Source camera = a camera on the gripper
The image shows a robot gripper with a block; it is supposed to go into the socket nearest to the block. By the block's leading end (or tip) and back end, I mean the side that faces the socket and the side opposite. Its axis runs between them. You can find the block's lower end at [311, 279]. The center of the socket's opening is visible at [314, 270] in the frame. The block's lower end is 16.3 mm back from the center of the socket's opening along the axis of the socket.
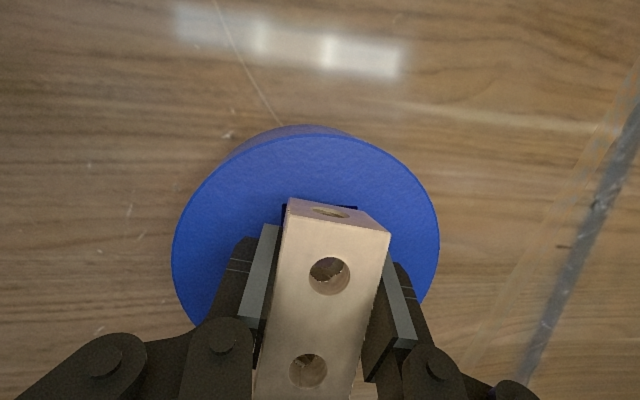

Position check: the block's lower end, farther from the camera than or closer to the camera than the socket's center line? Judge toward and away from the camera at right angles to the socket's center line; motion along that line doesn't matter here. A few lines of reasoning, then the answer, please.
Leading end at [311, 279], socket at [314, 270]
Gap along the axis ≈ 16.3 mm
Pushed straight in, it lands at [306, 257]
Its miss has a component of 14.2 px closer to the camera
Scale that way ≈ 1.91 px/mm
Offset = 14.2 / 1.91 = 7.4 mm
Final answer: Closer

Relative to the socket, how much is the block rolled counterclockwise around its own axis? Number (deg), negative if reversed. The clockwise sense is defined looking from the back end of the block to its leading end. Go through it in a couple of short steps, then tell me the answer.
Across its leading end, its midline runs from [273, 273] to [347, 284]
Matched to the socket, that would run from [273, 278] to [348, 279]
So it's rolled about 8° clockwise
Final answer: -8

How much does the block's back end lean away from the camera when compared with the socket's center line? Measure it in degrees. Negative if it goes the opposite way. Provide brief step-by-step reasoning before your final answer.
If it were straight, the block would be seen about 36° from end-on
It's seen about 26° from end-on
Its back end leans 36 - 26 = 10° closer to the camera, so its leading end points farther from the camera
Final answer: -10

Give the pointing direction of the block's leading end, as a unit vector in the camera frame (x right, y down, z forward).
[-0.10, -0.17, 0.98]
